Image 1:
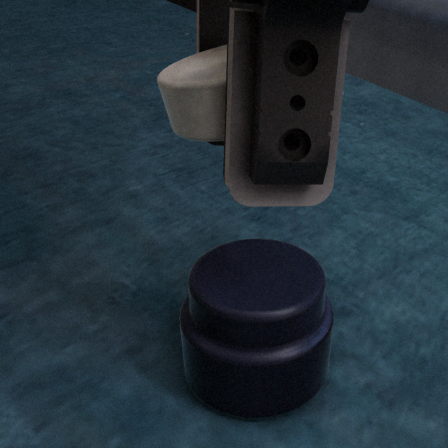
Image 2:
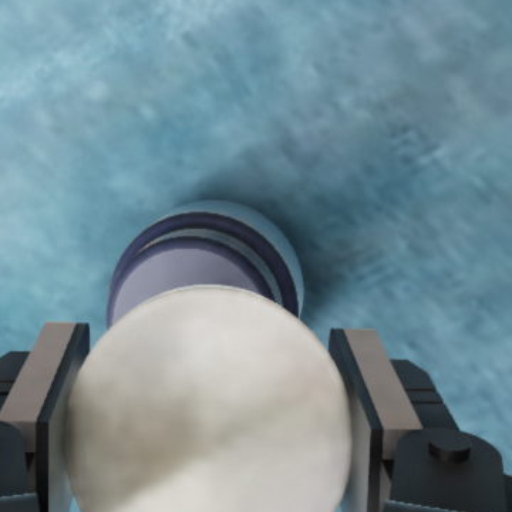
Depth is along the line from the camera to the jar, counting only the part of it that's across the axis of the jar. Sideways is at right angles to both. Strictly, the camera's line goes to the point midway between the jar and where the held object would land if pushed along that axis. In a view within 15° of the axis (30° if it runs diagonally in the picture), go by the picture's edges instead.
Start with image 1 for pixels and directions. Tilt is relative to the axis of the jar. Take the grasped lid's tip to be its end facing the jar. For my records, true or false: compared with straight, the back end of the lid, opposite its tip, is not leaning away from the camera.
False
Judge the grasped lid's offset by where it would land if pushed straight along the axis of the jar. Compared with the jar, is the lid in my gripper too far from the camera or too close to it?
It's too far from the camera.
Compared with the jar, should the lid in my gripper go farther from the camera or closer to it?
It should go closer to the camera.
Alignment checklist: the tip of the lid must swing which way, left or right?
left
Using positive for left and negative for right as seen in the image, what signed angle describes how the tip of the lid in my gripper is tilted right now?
-14°
